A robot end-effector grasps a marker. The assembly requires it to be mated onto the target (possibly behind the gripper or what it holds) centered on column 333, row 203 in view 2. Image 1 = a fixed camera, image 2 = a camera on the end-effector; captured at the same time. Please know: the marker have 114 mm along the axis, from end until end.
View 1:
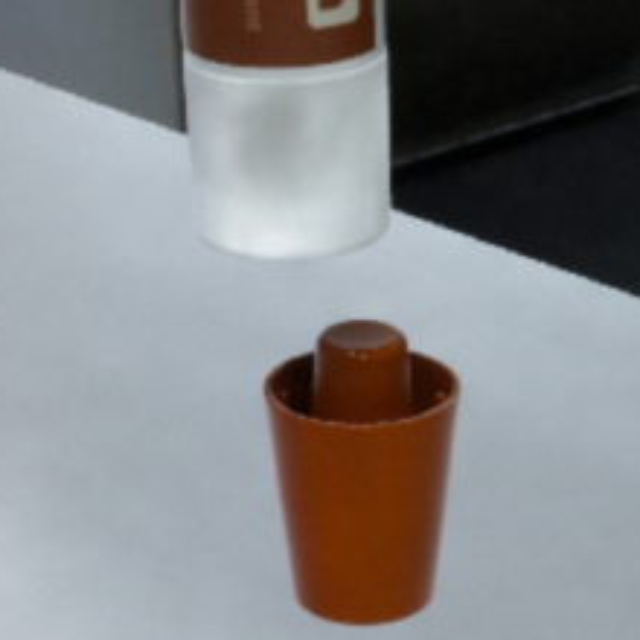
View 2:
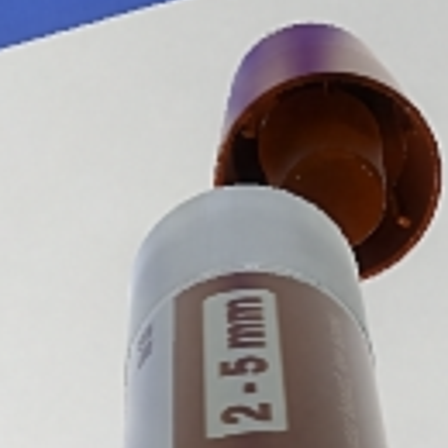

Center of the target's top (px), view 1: (361, 334)
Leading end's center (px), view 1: (292, 225)
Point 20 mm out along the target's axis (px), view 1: (359, 132)
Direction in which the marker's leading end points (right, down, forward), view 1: [0.02, 0.87, 0.49]
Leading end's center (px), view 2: (244, 291)
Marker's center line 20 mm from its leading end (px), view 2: (251, 403)
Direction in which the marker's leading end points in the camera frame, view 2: [0.01, -0.44, 0.90]
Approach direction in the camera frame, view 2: [-0.01, -0.42, 0.91]
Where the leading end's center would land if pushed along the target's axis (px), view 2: (236, 230)
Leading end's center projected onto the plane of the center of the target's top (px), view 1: (296, 358)
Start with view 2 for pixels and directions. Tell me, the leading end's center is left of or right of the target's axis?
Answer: Left
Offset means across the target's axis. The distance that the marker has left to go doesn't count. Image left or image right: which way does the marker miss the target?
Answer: Image left
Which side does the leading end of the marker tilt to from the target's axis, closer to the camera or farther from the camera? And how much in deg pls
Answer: 0 deg
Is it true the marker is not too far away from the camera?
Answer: No
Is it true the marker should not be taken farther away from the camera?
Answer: Yes
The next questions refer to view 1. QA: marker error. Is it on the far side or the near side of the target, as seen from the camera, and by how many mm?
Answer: Near side, 5 mm
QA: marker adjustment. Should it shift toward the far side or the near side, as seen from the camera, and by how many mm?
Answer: Far side, 5 mm
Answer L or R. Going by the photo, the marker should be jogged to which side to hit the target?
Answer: R
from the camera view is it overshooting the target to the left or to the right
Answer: to the left
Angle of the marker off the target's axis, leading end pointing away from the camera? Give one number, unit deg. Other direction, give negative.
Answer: +1
